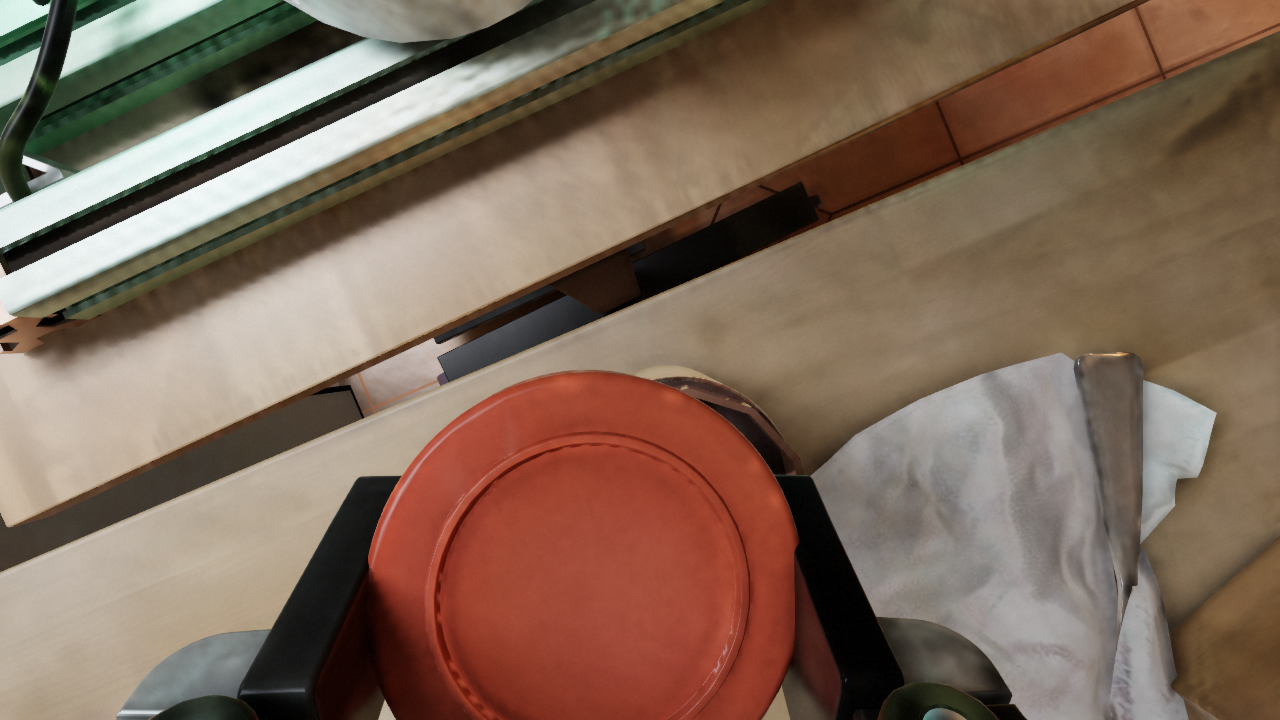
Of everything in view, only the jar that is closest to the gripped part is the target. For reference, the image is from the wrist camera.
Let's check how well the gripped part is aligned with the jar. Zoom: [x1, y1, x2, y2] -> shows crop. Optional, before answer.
[220, 0, 940, 720]
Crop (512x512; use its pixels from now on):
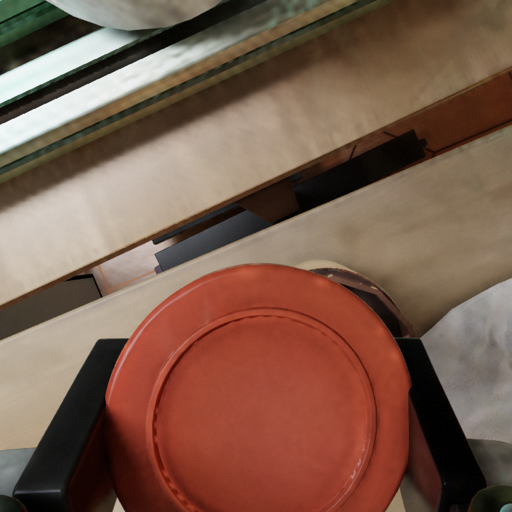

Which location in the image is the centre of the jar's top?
x=330, y=368

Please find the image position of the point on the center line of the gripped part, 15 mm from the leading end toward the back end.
x=261, y=418

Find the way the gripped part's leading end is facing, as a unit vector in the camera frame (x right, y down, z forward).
[-0.09, 0.05, 0.99]

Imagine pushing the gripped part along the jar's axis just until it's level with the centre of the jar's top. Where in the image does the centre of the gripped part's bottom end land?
x=272, y=362

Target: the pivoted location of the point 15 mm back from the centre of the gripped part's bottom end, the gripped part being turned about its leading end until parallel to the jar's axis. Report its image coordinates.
x=251, y=423

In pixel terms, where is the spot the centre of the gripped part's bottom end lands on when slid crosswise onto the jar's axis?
x=335, y=405

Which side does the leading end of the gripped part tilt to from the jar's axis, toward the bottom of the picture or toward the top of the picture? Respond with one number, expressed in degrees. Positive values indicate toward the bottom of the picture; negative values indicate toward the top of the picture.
4

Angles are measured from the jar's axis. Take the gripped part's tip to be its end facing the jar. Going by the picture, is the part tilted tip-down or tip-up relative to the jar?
tip-down

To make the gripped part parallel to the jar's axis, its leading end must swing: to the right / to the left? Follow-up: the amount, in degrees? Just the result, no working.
right, 7 degrees

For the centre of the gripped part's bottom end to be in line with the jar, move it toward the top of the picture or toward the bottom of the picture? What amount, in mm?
down, 1.4 mm
